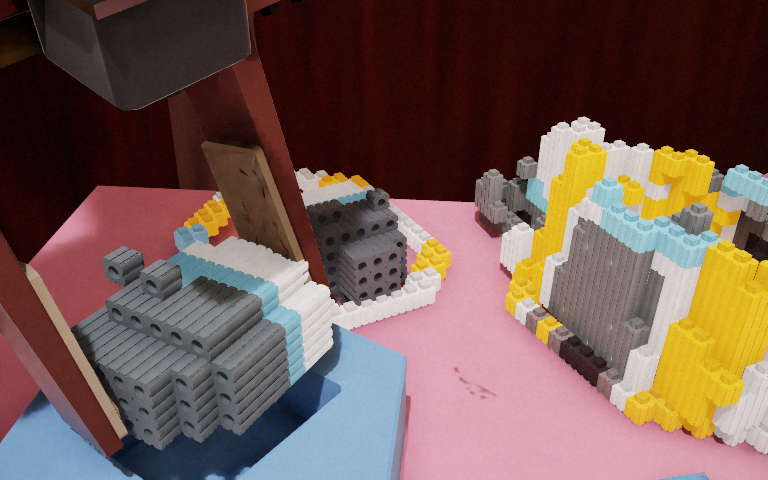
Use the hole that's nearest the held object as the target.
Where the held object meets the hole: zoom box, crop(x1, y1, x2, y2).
crop(0, 30, 450, 480)
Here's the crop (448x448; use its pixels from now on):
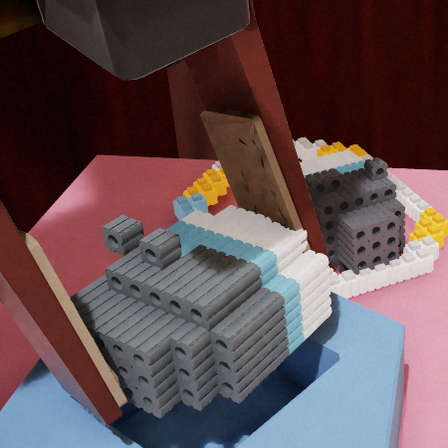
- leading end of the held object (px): (207, 341)
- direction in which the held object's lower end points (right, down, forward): [0.02, 0.86, 0.50]
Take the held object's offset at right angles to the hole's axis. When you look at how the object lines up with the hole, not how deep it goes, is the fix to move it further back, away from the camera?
No
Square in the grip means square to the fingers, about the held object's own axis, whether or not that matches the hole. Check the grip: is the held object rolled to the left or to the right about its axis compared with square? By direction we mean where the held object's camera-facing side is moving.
right
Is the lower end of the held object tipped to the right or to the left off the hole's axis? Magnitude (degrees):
right, 1 deg
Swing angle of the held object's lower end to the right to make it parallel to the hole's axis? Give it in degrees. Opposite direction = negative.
-1
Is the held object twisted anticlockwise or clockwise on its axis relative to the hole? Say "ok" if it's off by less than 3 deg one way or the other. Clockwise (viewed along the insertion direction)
anticlockwise
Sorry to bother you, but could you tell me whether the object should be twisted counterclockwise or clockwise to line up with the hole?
Clockwise
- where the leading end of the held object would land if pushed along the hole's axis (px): (211, 370)
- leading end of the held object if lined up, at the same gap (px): (207, 346)
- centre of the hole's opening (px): (211, 375)
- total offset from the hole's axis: 2 mm
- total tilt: 1 deg
